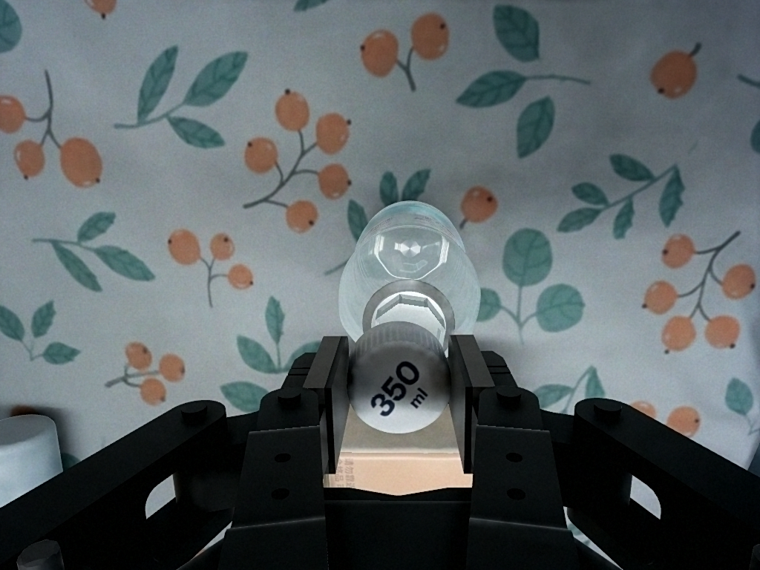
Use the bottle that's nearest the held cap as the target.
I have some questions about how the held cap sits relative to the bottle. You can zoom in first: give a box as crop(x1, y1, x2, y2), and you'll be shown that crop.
crop(300, 250, 490, 440)
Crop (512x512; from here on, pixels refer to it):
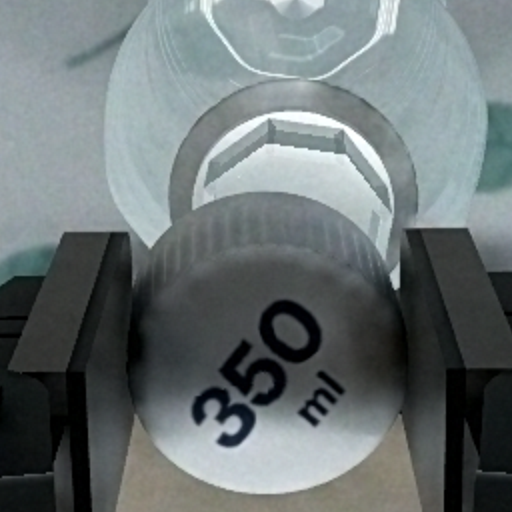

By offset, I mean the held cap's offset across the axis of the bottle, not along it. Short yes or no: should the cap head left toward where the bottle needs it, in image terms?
No

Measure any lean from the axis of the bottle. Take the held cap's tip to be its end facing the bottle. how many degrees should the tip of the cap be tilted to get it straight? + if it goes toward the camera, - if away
-4°

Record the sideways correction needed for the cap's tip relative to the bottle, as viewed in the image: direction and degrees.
Right, 5°

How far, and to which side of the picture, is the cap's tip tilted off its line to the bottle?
5° to the left

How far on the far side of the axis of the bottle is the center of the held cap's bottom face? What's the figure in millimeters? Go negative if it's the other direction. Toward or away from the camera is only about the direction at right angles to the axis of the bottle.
+4.0
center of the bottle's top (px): (292, 238)
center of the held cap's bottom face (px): (262, 312)
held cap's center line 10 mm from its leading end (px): (267, 356)
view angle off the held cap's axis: 28°
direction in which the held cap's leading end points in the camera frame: [-0.02, -0.32, 0.95]
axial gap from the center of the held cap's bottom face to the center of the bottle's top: 13.1 mm
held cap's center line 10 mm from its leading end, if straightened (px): (259, 349)
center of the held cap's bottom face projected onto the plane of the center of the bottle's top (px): (265, 269)
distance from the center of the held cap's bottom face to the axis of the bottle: 5.1 mm
